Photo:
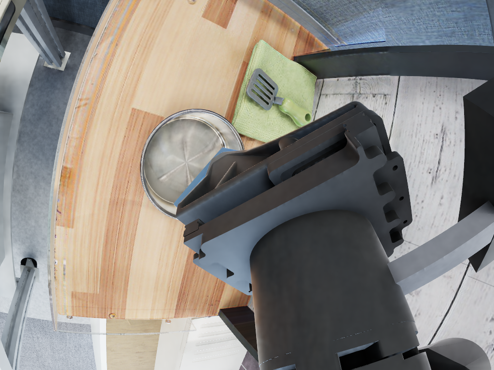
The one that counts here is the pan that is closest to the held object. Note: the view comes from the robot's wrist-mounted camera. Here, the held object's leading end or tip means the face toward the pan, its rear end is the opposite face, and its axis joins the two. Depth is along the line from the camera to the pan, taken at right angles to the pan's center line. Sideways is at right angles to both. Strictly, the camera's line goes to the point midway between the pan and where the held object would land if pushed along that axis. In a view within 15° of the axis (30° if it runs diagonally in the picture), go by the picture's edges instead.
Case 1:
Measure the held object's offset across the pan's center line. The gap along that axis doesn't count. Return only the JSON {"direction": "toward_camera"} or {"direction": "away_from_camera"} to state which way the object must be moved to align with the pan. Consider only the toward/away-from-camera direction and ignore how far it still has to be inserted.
{"direction": "toward_camera"}
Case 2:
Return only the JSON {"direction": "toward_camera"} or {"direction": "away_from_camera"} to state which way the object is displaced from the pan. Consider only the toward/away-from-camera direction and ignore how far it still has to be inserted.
{"direction": "away_from_camera"}
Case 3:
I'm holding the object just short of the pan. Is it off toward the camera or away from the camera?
It's off away from the camera.
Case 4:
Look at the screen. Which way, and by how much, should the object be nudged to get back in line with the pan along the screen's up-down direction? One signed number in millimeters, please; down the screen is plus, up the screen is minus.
-10.2 mm
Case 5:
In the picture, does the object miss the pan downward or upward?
It misses downward in the picture.
